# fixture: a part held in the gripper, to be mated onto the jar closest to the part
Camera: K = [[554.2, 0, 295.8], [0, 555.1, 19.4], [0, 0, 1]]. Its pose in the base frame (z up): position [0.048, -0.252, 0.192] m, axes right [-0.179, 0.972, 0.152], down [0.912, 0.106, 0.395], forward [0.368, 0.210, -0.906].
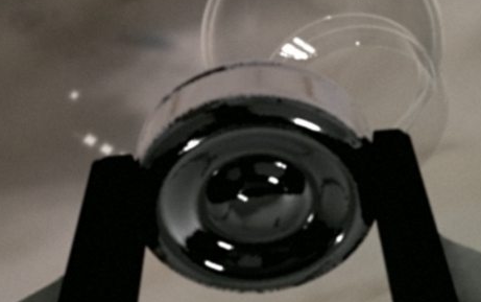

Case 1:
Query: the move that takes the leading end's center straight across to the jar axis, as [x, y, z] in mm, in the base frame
[-5.0, 25.7, 0.0]
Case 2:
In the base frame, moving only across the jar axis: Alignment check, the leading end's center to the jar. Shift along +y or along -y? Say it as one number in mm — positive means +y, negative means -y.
26
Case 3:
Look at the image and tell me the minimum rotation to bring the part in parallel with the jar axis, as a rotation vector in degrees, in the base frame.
[-4, -1, 0]
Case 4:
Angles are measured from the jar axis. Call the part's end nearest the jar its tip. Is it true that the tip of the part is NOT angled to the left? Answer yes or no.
yes
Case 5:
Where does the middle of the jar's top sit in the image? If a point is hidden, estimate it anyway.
(358, 125)
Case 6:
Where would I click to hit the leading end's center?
(257, 162)
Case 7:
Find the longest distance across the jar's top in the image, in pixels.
192 px
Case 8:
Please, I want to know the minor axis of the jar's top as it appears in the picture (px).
156 px
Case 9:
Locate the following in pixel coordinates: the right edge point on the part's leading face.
(371, 133)
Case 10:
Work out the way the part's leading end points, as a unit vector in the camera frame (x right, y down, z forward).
[-0.08, -0.41, 0.91]
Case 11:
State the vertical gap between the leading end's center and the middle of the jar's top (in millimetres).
10 mm
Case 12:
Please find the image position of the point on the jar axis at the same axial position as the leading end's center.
(370, 150)
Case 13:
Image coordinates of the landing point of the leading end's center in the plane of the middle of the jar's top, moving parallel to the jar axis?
(253, 135)
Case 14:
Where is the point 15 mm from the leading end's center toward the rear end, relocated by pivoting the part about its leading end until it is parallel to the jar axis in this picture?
(263, 209)
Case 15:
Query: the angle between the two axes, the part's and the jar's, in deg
4 deg
